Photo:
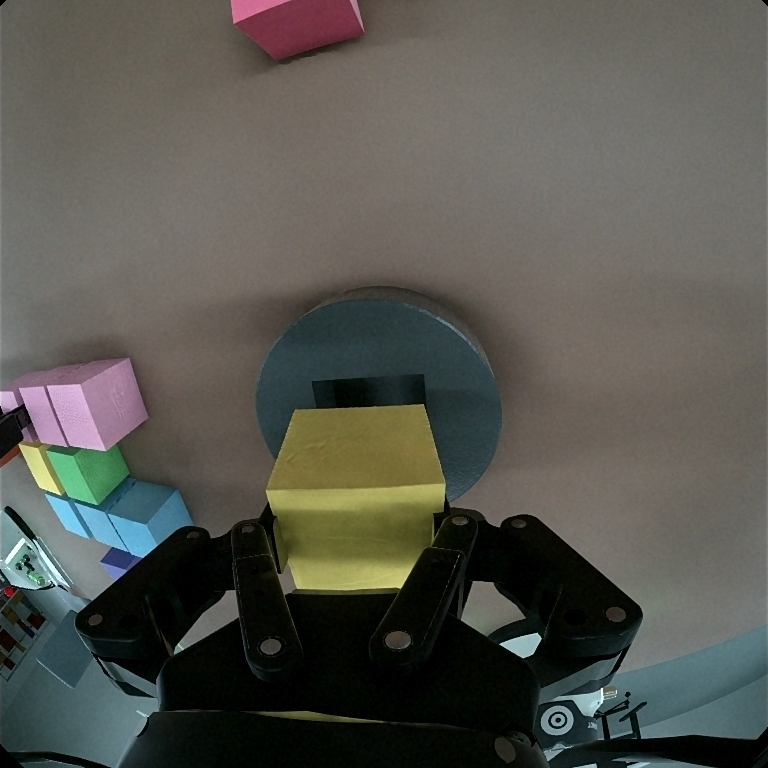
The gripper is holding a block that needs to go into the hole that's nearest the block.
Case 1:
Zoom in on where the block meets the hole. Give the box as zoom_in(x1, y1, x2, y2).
zoom_in(270, 310, 520, 560)
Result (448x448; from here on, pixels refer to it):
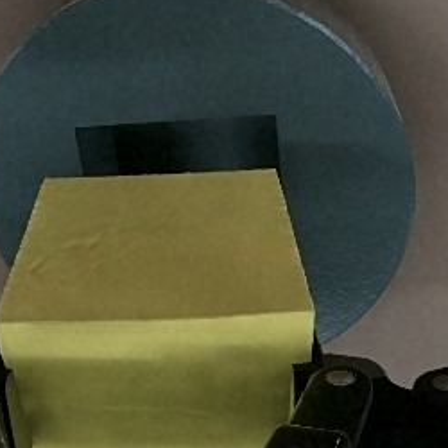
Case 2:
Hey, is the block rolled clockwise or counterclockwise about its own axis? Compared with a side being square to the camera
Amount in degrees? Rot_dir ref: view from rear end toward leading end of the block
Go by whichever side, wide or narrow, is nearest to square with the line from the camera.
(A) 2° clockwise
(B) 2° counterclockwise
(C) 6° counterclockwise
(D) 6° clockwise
C
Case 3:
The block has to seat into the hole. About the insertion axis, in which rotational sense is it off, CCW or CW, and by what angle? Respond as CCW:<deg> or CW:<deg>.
CW:5
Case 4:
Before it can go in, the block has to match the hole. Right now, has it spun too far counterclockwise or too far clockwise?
clockwise
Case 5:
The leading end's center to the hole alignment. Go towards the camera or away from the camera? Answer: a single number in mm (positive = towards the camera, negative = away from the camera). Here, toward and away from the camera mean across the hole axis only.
-0.1
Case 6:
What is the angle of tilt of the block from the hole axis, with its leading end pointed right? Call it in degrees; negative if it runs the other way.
-9
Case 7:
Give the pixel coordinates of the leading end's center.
(166, 265)
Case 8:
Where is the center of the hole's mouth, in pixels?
(184, 209)
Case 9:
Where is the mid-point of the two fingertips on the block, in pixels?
(166, 342)
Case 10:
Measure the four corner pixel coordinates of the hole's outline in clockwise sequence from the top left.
(72, 126), (276, 114), (288, 284), (108, 286)
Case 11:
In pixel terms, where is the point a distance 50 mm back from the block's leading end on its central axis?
(161, 394)
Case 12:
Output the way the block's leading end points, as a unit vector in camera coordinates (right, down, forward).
[-0.03, -0.42, 0.91]
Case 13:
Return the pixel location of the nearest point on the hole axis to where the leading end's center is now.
(166, 265)
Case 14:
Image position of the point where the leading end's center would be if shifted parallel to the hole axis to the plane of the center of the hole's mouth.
(184, 209)
